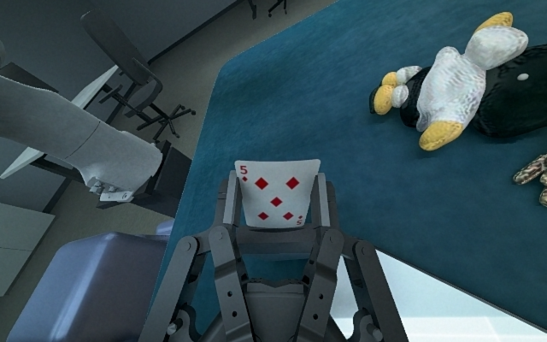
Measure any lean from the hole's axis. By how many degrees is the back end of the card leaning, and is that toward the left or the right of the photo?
4°, toward the right.

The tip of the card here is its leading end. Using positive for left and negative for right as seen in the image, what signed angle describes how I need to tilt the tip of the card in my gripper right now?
-4°

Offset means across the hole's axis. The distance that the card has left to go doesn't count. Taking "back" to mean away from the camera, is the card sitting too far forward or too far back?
too far back

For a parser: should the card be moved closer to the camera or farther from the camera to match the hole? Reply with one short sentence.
It should be moved closer to the camera.
